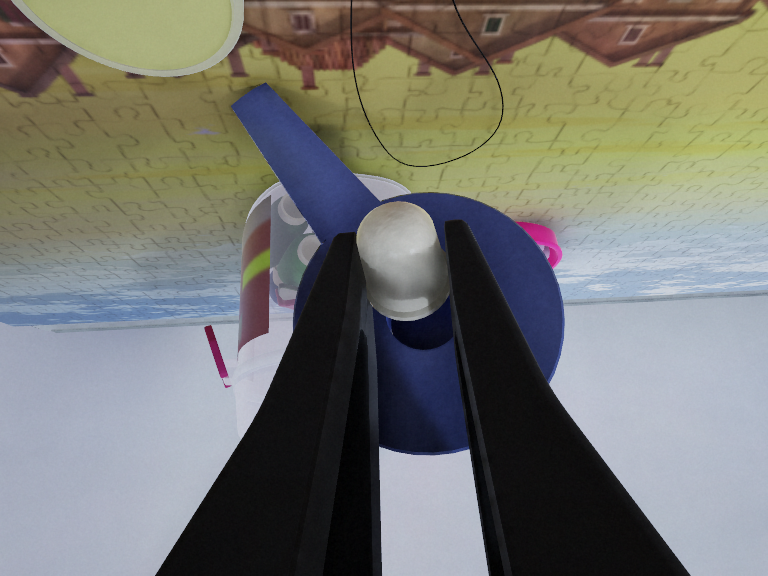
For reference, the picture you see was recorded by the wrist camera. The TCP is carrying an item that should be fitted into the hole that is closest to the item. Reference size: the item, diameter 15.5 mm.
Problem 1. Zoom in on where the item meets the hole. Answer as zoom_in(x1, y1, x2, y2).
zoom_in(290, 200, 530, 440)
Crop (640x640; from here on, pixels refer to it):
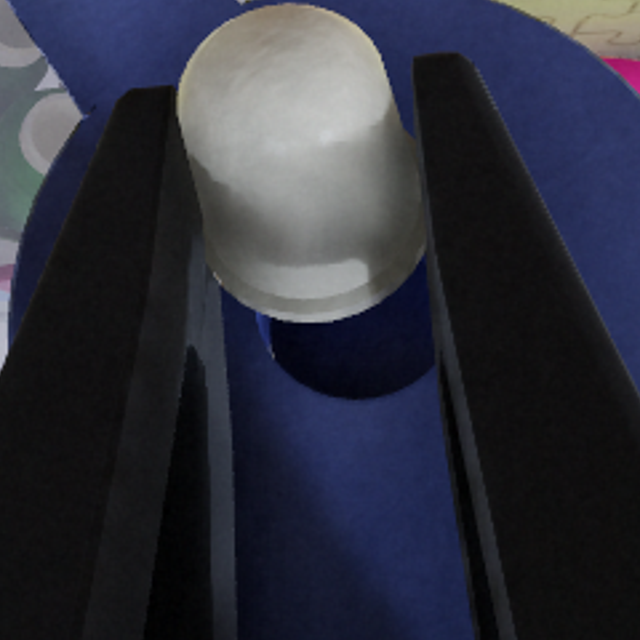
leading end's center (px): (314, 210)
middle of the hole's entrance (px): (356, 298)
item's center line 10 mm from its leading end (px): (292, 137)
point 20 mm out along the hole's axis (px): (341, 222)
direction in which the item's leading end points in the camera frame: [0.17, 0.41, 0.90]
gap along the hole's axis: 23 mm
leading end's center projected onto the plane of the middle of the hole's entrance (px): (337, 302)
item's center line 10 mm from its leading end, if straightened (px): (300, 155)

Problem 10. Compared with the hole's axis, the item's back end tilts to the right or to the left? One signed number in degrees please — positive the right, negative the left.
-1

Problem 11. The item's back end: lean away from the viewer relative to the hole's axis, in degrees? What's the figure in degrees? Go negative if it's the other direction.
7

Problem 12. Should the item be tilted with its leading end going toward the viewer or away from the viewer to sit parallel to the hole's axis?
away

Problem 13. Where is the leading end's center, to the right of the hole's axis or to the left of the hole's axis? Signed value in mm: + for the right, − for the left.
-2
